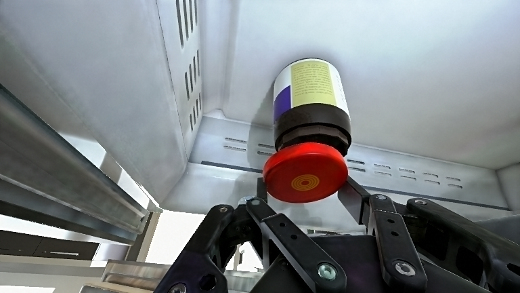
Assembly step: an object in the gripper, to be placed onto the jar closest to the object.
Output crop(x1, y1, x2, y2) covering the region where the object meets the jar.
crop(210, 90, 390, 270)
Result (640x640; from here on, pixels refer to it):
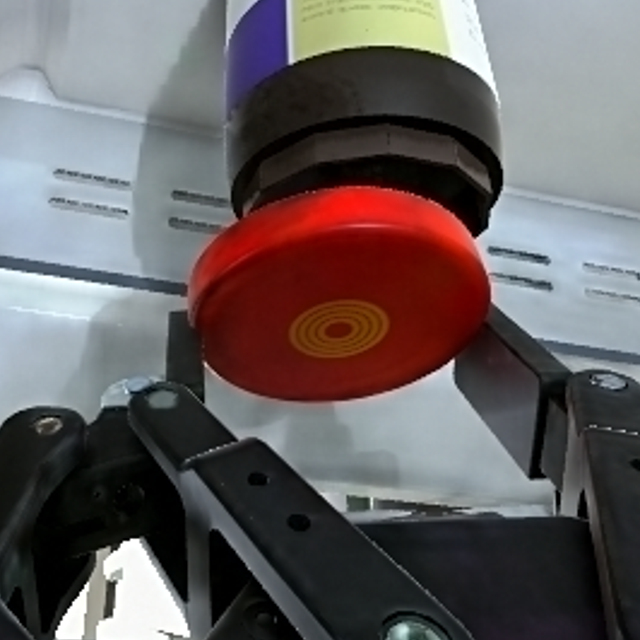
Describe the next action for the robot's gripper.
Tilt the object's tail end 8° to the left and 12° further from the camera, pivoting on its leading end. Move the object 8.8 mm to the right and 2.5 mm further from the camera. Then push it straight on.
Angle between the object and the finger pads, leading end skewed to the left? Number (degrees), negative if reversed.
0
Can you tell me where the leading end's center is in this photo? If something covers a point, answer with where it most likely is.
(329, 289)
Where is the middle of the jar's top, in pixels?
(363, 225)
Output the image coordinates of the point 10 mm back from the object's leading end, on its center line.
(337, 326)
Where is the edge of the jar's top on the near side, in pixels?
(361, 155)
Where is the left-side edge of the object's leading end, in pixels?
(190, 310)
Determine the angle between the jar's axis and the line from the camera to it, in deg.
60°
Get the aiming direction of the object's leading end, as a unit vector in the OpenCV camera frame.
[-0.02, -0.70, 0.72]
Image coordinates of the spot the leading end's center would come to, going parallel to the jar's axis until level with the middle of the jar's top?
(325, 222)
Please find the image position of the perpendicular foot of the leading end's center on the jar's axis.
(369, 292)
